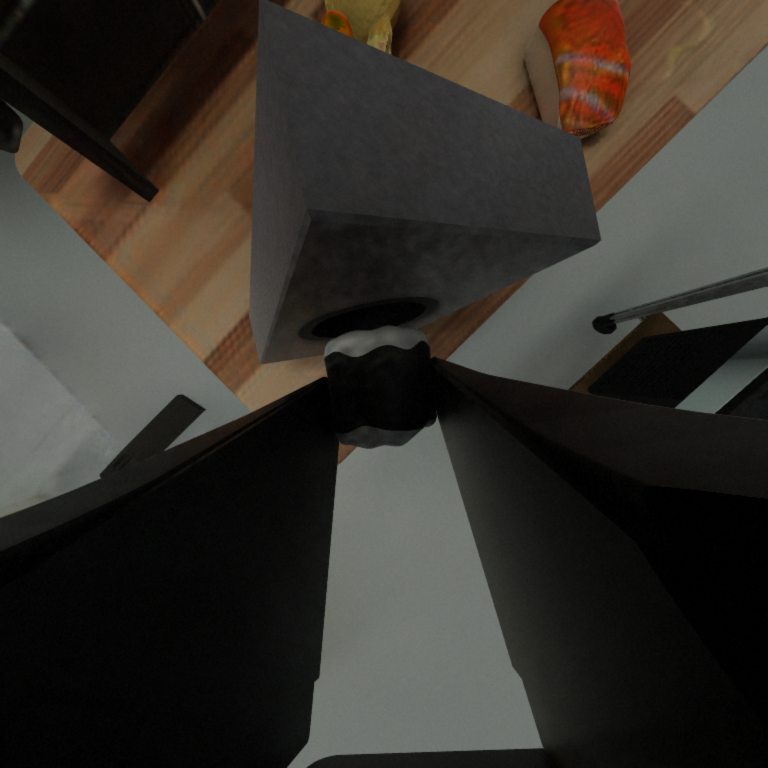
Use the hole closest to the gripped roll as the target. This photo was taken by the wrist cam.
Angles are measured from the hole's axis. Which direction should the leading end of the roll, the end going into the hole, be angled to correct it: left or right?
left
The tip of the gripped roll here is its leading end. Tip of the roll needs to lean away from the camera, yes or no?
No
